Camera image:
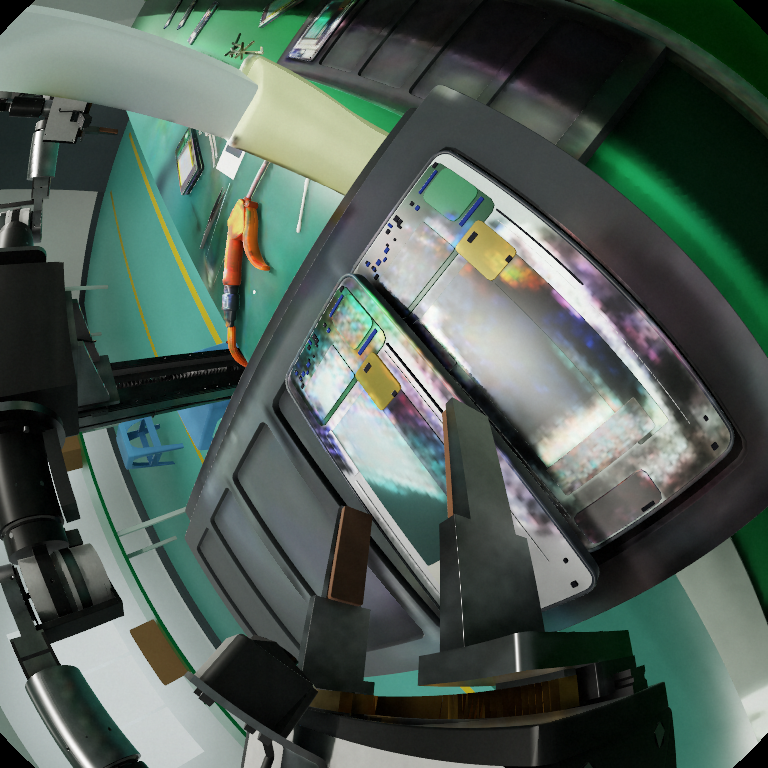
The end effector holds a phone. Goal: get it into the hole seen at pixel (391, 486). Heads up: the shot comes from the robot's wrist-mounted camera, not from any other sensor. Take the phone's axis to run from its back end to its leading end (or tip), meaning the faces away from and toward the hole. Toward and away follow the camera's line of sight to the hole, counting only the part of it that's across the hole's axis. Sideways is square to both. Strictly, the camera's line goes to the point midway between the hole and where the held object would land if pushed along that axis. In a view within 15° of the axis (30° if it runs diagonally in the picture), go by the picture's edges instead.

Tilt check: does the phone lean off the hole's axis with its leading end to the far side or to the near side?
Near side
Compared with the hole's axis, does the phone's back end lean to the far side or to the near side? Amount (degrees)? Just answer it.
Far side, 4°
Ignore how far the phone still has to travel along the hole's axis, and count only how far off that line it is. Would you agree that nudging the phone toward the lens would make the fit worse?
Yes
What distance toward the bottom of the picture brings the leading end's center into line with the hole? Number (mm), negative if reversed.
1.6
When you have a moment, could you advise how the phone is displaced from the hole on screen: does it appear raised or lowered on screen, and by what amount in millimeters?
Raised, 1.6 mm
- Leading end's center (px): (418, 463)
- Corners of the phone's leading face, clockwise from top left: (357, 267), (607, 575), (468, 629), (291, 380)
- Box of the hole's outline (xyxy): [270, 303, 564, 632]
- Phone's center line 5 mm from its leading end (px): (412, 467)
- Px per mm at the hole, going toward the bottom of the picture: 2.0
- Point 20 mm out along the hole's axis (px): (367, 501)
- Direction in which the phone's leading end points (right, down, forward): [0.63, -0.14, 0.76]
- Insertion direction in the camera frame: [0.56, -0.15, 0.81]
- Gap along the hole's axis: 9.3 mm
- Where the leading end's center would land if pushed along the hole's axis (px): (428, 456)
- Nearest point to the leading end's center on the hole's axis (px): (380, 493)
